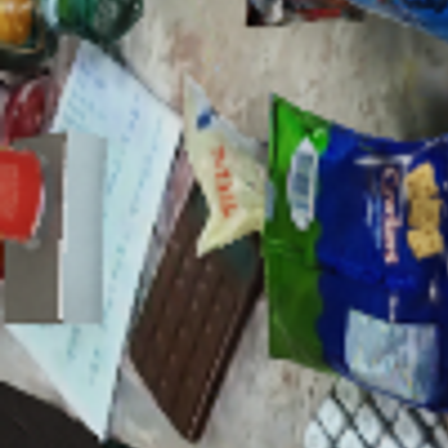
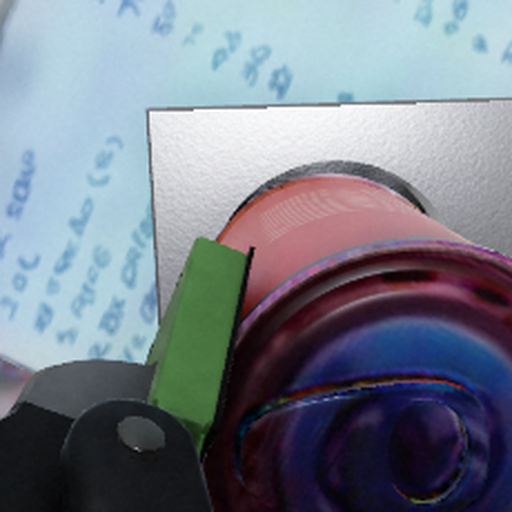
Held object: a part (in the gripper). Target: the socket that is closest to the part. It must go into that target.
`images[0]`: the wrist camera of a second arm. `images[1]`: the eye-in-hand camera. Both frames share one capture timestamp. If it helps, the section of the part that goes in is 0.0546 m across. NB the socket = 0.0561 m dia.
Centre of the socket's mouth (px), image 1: [34, 201]
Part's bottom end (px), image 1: [26, 196]
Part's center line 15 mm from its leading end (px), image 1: [7, 193]
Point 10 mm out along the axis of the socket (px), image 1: [22, 199]
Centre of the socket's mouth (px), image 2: [336, 286]
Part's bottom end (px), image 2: [327, 299]
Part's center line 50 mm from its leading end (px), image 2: [366, 368]
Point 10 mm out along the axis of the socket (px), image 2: [341, 295]
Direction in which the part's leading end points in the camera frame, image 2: [-0.12, -0.17, 0.98]
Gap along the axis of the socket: 5.6 mm
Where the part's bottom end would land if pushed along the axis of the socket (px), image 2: [324, 294]
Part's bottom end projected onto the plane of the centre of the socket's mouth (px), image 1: [33, 197]

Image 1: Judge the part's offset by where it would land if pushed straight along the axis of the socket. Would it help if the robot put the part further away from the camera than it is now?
No

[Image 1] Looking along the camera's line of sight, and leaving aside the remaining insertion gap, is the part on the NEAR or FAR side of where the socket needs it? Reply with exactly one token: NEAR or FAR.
FAR

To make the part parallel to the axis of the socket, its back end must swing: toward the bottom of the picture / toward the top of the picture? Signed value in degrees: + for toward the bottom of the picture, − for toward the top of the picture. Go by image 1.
-0.9
